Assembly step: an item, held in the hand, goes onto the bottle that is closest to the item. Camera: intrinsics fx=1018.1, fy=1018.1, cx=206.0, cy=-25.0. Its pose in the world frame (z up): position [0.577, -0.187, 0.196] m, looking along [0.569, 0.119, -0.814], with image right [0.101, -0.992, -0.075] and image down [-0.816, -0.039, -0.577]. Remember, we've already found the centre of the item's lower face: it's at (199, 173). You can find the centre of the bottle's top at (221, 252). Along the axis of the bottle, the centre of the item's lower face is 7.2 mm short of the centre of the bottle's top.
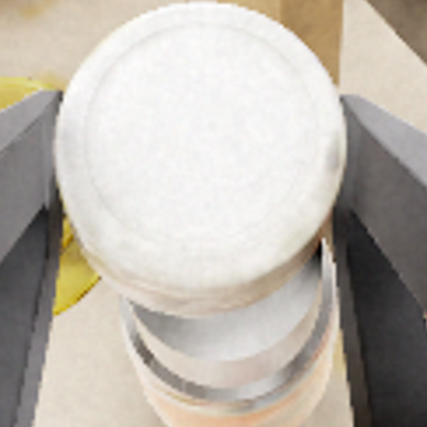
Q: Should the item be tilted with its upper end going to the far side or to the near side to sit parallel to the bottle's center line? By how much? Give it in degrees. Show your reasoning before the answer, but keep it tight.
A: If it were straight, the item would be seen about 25° from end-on
It's seen about 18° from end-on
Its upper end leans 25 - 18 = 7° to the near side, so its bottom points to the far side
So: 7 degrees to the far side

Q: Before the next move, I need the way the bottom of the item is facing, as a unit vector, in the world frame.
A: [0.09, 0.10, -0.99]

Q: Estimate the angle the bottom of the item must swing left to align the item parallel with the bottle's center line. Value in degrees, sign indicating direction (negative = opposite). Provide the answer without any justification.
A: -4

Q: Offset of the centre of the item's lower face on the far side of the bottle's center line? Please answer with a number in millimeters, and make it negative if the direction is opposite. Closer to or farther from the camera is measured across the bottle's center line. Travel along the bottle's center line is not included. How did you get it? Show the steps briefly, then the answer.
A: Bottom at (199, 173), bottle at (221, 252)
Gap along the axis ≈ 7.2 mm
Pushed straight on, it lands at (204, 198)
Its miss has a component of 56.4 px to the far side
Scale that way ≈ 7.98 px/mm
Offset = 56.4 / 7.98 = 7.1 mm
So: 7.1

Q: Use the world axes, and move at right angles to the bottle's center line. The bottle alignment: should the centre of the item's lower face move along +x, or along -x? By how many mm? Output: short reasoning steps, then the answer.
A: Move right ≈ 0.9 mm, along [0.27, -0.96, 0.00]
Move to the far side ≈ -7.1 mm, along [0.96, 0.27, 0.00]
x: 0.9 × 0.27 + -7.1 × 0.96 = -6.6 mm
So: 6.6 mm -x

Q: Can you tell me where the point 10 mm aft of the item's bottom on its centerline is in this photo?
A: (200, 143)

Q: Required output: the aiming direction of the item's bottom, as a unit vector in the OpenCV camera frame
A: [-0.01, 0.49, 0.87]
